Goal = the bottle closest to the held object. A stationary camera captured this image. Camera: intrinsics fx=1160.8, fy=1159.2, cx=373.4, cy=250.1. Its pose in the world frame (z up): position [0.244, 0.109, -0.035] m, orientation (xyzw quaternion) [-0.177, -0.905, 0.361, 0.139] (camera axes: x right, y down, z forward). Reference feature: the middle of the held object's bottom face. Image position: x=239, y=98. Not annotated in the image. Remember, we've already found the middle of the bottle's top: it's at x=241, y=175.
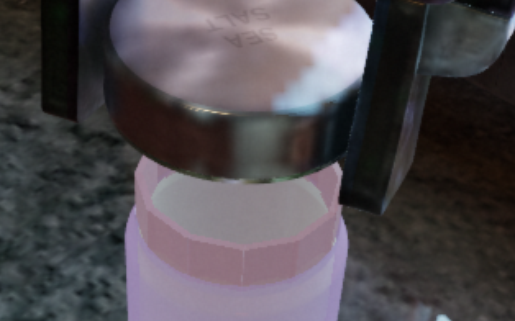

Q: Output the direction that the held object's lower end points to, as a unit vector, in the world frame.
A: [0.00, 0.00, -1.00]
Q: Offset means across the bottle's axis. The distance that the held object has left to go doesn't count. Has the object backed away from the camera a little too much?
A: No
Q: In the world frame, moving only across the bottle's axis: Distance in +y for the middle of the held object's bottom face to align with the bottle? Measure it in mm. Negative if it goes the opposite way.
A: -3.7
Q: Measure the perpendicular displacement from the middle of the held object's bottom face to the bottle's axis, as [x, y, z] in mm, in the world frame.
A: [-2.8, -3.7, 0.0]
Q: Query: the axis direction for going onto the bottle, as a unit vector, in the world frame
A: [0.00, 0.00, -1.00]
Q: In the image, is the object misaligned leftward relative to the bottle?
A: Yes
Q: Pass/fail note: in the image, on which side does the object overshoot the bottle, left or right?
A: Left
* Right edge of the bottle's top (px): x=345, y=182
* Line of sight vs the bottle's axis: 48°
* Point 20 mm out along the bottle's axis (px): x=247, y=88
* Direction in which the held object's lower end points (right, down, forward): [-0.13, 0.70, 0.70]
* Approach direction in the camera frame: [-0.12, 0.70, 0.70]
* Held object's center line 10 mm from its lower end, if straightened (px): x=242, y=49
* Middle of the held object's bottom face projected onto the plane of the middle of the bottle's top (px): x=234, y=191
